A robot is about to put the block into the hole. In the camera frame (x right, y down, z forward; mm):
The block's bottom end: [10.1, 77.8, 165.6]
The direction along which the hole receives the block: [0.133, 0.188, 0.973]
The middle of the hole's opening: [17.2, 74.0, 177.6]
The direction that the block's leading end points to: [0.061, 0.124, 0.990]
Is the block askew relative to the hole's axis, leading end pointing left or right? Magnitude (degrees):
4 degrees left
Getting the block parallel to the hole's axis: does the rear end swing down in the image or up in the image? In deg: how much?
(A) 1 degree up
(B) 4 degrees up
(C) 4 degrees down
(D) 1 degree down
B
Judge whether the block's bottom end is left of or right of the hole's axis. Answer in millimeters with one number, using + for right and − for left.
-5.6
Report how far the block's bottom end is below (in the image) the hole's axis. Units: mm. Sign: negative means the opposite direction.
6.0
